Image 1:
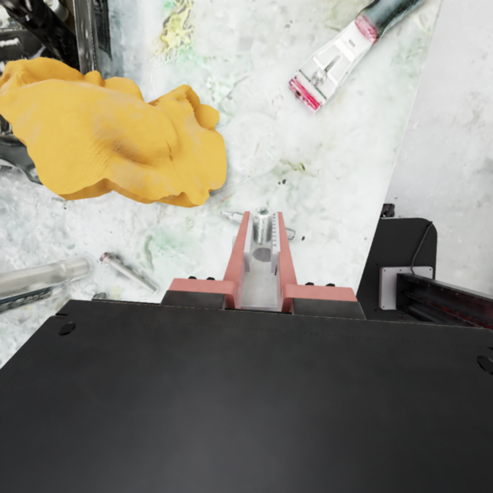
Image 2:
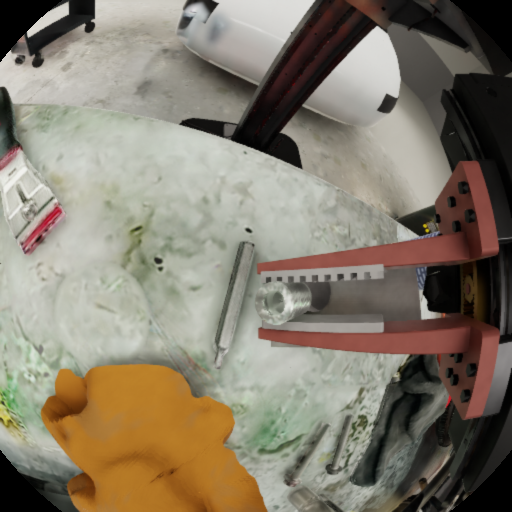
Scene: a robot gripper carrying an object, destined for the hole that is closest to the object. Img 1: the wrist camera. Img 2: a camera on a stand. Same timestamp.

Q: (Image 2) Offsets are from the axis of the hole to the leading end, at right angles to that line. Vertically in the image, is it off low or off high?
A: Low

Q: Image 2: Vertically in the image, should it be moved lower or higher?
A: Higher

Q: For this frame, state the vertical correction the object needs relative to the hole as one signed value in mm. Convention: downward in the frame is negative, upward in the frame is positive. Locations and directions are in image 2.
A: +3 mm

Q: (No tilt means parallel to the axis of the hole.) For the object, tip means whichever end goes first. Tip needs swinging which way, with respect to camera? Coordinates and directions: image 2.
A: Toward the camera.

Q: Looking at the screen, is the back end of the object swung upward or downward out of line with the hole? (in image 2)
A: downward

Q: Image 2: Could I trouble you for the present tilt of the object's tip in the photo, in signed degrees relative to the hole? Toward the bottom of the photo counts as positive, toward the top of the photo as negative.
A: -5°

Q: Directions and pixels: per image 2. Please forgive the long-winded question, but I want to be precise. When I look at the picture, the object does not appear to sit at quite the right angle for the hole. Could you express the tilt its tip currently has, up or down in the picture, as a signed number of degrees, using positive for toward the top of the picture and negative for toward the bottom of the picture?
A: +5°

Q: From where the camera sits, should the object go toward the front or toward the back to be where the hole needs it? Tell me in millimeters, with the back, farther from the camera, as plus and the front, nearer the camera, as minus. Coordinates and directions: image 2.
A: -2 mm

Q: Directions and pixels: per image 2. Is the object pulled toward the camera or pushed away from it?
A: pushed
